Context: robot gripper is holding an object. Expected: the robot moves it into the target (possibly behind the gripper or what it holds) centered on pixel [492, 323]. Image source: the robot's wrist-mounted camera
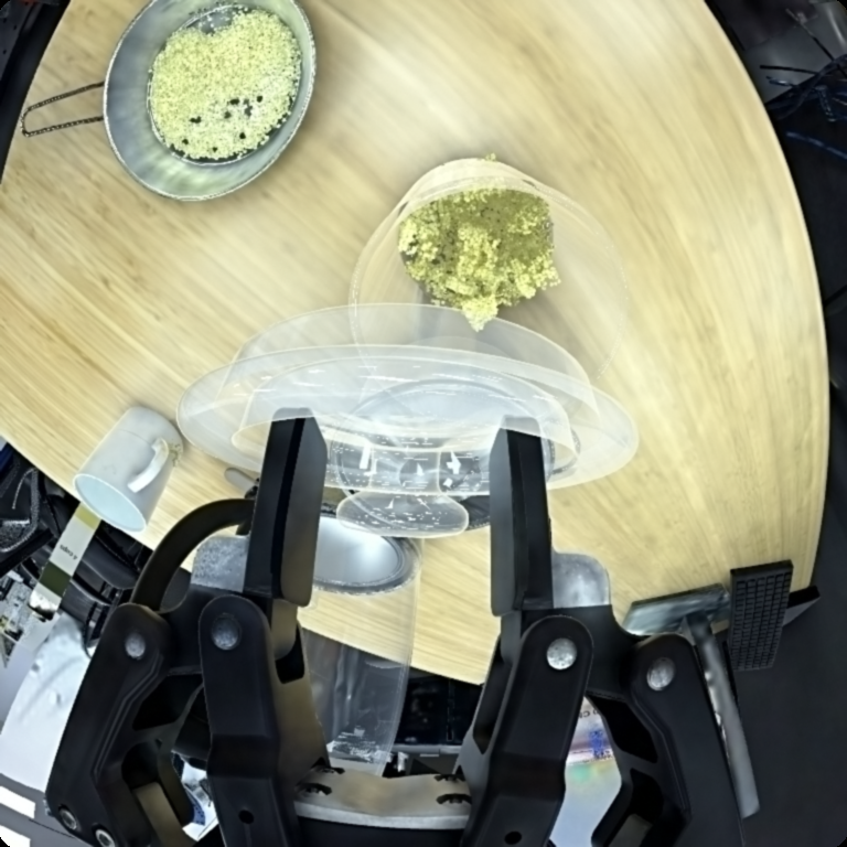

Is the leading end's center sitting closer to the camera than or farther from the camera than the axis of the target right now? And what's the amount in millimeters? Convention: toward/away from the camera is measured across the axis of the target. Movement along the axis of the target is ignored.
closer, 3 mm

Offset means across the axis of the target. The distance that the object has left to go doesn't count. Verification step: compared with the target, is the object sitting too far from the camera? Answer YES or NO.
NO

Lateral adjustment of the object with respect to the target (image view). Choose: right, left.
Right

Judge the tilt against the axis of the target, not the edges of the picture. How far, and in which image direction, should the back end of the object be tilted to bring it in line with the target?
1.8° to the right

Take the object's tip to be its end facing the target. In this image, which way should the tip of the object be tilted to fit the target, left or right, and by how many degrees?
Left, 1.8 degrees

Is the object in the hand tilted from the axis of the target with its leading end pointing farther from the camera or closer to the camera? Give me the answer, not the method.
closer

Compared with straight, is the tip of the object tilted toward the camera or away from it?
The tip is tilted 31.6° toward the camera.
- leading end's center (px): (409, 396)
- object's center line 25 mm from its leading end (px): (402, 513)
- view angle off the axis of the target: 28.0°
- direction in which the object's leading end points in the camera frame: [0.05, -0.96, 0.29]
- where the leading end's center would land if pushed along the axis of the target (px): (421, 314)
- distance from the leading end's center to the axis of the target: 21 mm
